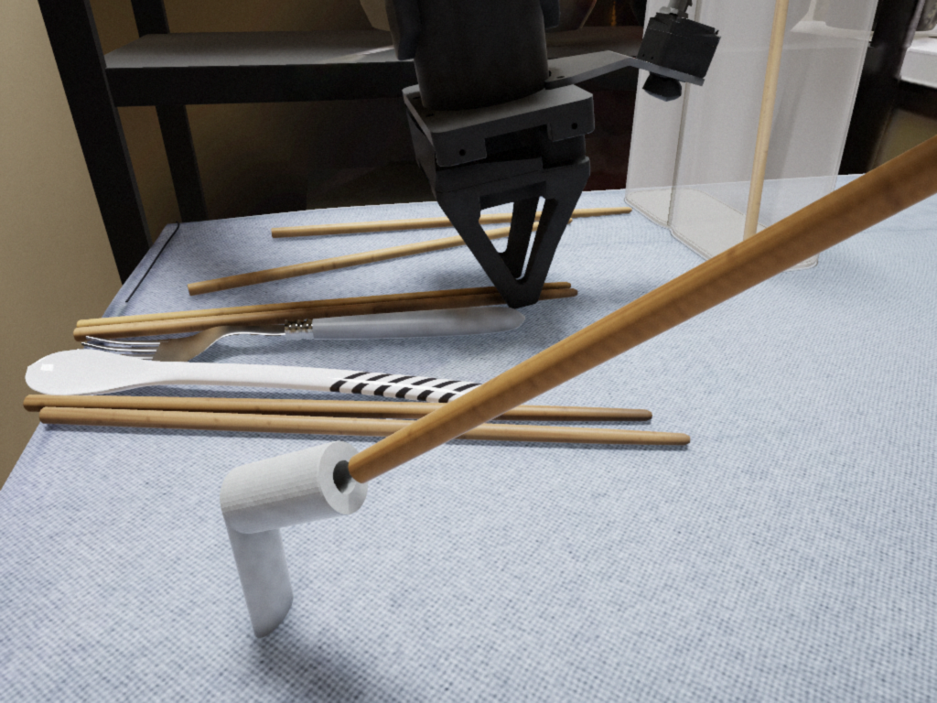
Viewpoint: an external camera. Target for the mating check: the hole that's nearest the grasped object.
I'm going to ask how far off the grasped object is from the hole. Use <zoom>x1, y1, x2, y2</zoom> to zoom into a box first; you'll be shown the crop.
<zoom>330, 380, 500, 550</zoom>
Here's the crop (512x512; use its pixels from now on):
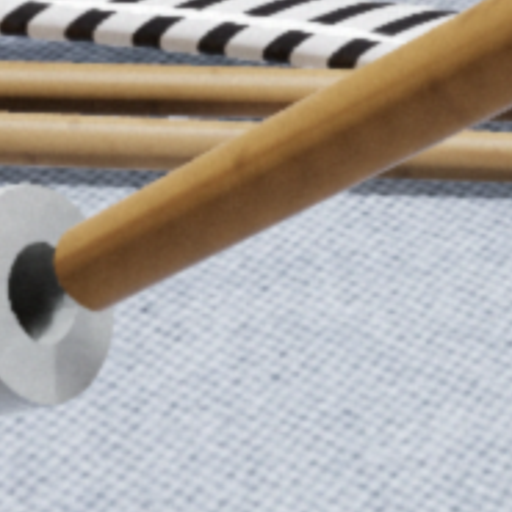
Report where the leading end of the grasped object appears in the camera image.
x=84, y=270
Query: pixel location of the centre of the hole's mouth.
x=43, y=292
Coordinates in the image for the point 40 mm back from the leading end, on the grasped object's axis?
x=511, y=46
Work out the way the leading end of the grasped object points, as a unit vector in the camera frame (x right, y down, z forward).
[-0.74, 0.44, 0.52]
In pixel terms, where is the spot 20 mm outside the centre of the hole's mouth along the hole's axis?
x=270, y=242
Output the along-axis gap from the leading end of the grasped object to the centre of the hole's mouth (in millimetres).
4 mm
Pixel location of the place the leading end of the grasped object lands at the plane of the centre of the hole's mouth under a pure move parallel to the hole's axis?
x=46, y=279
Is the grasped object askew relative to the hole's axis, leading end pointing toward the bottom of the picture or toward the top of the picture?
down
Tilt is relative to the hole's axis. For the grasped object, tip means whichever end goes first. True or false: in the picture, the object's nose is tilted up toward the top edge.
False
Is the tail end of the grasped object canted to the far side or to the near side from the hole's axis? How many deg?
near side, 6.2°
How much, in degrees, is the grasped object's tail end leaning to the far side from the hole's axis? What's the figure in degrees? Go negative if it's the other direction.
-6.2
